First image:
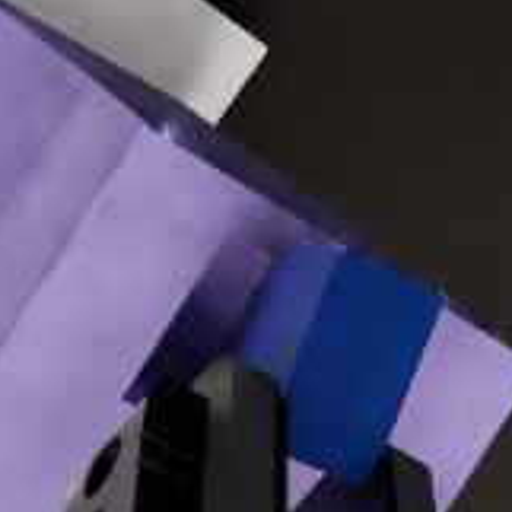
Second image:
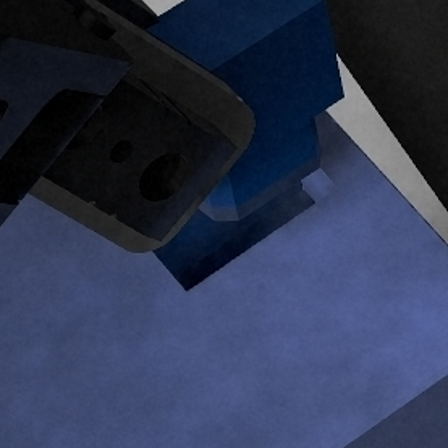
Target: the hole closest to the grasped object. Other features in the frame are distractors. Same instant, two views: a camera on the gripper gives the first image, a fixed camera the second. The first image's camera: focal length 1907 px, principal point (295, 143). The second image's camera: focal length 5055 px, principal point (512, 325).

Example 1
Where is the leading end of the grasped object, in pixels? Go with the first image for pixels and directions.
(274, 340)
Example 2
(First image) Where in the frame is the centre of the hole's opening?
(224, 342)
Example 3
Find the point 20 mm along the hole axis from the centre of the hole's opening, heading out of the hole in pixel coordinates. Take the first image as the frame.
(282, 404)
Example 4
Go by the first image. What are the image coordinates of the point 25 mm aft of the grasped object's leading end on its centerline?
(351, 368)
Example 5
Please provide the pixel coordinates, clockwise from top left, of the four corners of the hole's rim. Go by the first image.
(229, 230), (324, 287), (219, 451), (121, 399)
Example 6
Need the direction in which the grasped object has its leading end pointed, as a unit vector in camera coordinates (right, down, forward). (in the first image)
[-0.32, -0.01, 0.95]
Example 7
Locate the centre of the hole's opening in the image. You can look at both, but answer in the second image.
(231, 204)
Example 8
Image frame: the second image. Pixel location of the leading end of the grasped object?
(258, 178)
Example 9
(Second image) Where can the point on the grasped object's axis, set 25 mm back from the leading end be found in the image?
(224, 24)
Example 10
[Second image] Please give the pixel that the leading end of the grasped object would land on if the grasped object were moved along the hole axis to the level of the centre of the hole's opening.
(267, 201)
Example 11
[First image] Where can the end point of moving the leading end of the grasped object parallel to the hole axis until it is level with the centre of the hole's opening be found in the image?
(259, 326)
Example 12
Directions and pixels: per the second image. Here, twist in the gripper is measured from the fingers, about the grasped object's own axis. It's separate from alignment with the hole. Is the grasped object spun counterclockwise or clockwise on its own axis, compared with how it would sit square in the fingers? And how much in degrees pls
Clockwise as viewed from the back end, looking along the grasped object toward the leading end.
Counterclockwise, 7°
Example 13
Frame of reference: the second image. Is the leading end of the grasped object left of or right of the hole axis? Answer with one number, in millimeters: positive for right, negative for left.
4.2
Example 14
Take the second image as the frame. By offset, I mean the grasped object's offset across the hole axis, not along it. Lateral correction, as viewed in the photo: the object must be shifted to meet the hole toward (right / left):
Left
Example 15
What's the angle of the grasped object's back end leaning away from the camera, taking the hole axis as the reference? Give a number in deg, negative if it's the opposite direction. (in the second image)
10
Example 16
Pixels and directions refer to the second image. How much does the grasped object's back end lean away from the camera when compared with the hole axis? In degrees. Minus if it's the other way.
10
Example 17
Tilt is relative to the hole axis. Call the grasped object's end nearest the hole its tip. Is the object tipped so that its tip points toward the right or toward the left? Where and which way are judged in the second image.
Its tip points toward the left.
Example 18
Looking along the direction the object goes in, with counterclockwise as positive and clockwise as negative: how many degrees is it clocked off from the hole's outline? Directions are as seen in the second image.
7°
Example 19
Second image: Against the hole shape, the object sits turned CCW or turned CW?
CCW
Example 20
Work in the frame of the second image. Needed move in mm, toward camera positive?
-1.7 mm
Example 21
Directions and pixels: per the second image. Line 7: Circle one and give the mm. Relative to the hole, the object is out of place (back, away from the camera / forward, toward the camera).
Forward, toward the camera, 1.7 mm
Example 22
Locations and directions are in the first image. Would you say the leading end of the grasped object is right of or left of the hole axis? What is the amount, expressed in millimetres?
Right, 4.3 mm
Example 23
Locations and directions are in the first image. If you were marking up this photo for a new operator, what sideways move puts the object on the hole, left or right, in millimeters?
Left, 4.3 mm
